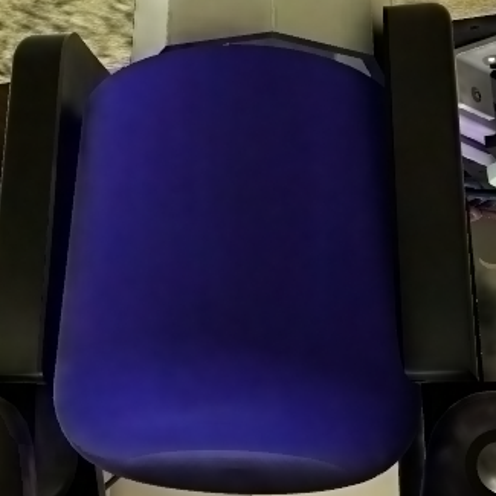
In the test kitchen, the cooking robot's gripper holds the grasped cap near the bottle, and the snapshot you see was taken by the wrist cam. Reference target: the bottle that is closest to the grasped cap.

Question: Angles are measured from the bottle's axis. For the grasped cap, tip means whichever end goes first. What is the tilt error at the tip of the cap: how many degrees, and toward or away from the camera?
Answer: 7.3° away from the camera

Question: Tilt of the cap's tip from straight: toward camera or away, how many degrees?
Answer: Away, 7.3°

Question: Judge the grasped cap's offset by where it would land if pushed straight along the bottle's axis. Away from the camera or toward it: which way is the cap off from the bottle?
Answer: away

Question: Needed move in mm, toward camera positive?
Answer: 1.5 mm

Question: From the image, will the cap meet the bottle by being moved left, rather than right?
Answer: No
